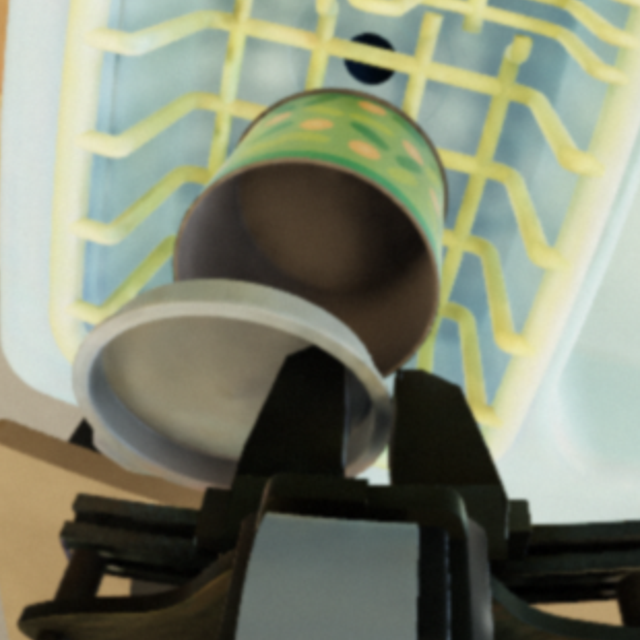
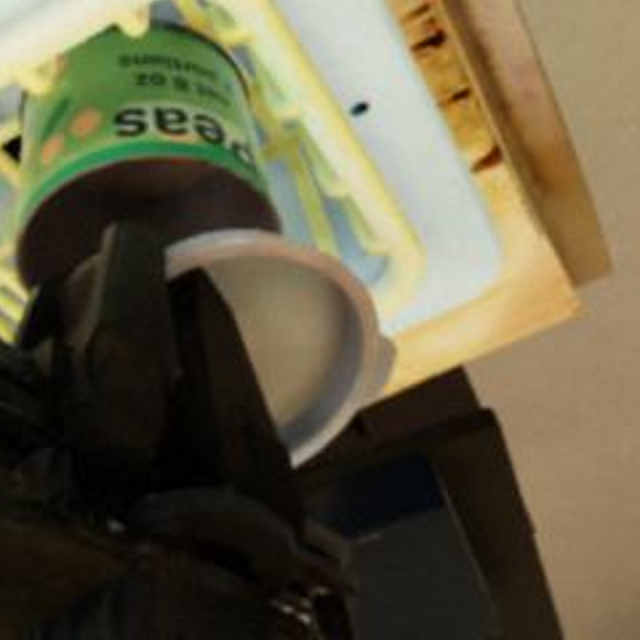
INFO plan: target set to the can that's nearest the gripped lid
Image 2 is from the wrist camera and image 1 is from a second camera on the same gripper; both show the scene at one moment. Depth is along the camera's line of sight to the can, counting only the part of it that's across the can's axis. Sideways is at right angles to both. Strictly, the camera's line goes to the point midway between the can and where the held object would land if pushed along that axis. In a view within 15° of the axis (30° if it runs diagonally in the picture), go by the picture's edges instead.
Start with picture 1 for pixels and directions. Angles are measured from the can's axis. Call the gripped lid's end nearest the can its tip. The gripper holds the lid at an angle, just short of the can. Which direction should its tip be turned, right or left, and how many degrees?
Right, 9 degrees
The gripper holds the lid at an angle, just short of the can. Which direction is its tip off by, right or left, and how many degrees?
Left, 9 degrees
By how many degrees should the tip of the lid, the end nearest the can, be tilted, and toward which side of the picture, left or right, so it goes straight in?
9° to the right
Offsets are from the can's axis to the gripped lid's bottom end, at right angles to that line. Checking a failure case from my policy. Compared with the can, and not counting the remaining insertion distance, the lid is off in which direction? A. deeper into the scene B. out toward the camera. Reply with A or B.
A
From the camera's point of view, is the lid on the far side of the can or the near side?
The far side
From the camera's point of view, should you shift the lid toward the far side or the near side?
The near side
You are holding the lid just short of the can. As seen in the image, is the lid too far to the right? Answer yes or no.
No
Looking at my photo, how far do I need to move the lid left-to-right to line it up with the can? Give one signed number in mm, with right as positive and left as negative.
+5.5 mm
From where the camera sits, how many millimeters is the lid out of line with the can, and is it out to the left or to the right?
5.5 mm, to the left
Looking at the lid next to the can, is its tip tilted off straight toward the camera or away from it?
Its tip is tilted off toward the camera.
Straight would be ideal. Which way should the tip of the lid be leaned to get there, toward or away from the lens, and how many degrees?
Away from the lens, 11°
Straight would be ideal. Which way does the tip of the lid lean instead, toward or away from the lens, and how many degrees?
Toward the lens, 11°
